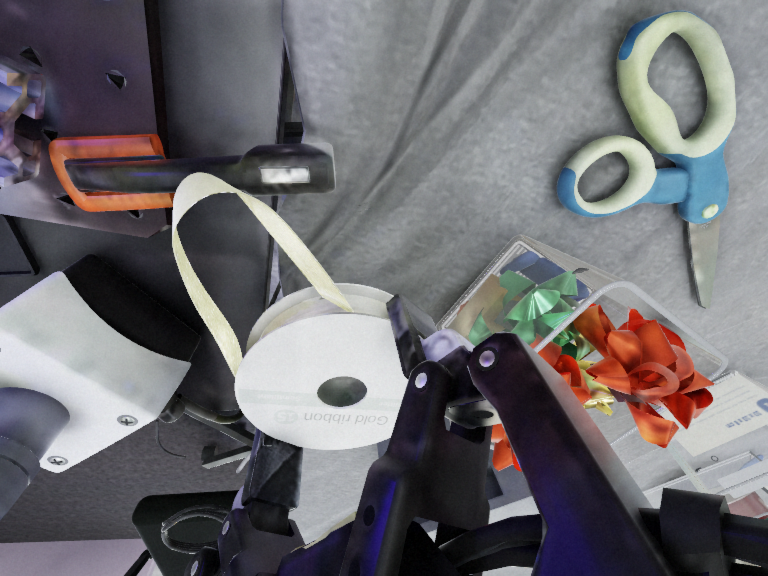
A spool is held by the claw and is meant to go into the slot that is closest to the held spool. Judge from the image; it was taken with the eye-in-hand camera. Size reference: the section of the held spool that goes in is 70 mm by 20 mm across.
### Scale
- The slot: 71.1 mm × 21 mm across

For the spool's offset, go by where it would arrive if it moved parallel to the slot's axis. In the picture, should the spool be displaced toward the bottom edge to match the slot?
No
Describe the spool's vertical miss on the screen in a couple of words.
Too far down
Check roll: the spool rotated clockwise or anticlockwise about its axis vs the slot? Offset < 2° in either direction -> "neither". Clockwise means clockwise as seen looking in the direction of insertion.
neither
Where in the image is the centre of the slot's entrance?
[447, 495]
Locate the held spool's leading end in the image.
[382, 421]
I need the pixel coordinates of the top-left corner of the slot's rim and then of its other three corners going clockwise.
[398, 496], [490, 461], [503, 494], [403, 530]
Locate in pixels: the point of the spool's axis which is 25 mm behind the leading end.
[359, 394]
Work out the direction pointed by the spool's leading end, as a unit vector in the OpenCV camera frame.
[0.44, 0.73, 0.53]
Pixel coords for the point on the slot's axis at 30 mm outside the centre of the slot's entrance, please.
[431, 477]
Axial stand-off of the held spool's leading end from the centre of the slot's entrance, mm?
103 mm
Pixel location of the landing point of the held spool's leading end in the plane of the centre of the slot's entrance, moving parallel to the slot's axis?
[450, 498]
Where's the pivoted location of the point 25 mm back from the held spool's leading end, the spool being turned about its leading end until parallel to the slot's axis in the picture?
[358, 394]
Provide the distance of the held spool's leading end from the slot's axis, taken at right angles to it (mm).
3 mm
